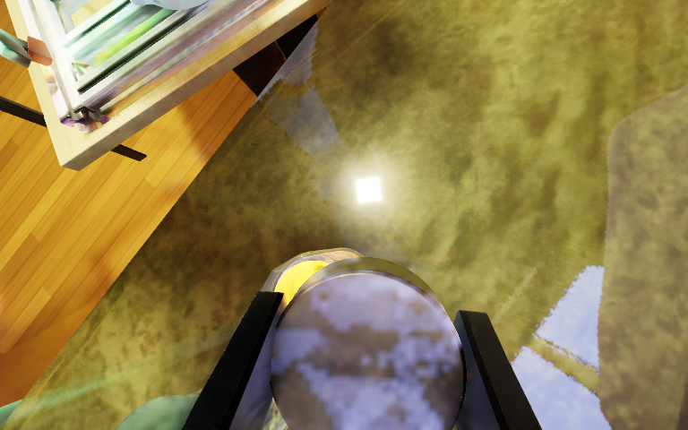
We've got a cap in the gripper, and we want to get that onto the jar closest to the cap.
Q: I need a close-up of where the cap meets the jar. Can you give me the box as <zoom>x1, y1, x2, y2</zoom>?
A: <zoom>140, 10, 560, 430</zoom>
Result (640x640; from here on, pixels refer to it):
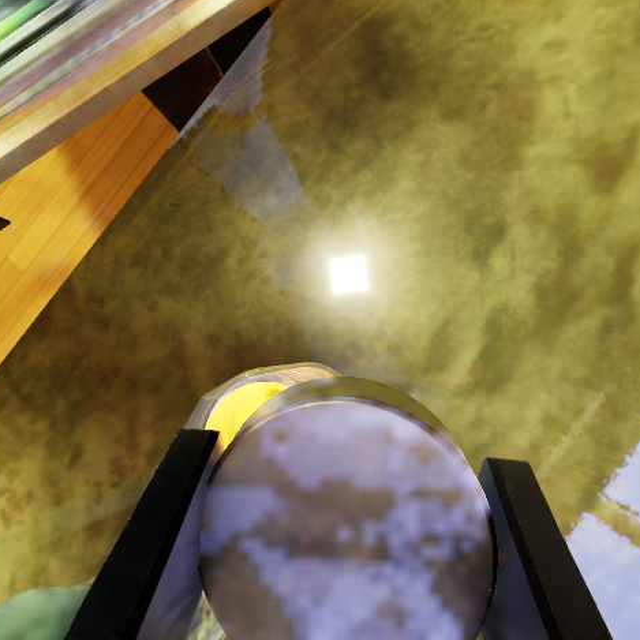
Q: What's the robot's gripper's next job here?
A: Tilt the cap's rear end 4° left and 9° toward the top of the picture, pivoting on its leading end. Shift the cap 25.1 mm left and 3.6 mm toward the top of the picture. Then guide it straight on.
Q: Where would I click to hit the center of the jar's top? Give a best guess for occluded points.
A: [253, 456]
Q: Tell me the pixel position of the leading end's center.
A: [342, 508]
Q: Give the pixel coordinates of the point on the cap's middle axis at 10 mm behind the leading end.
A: [339, 538]
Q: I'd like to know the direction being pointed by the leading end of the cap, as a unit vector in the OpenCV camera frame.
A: [0.13, 0.00, 0.99]
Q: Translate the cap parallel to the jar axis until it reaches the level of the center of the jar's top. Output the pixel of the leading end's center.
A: [356, 476]
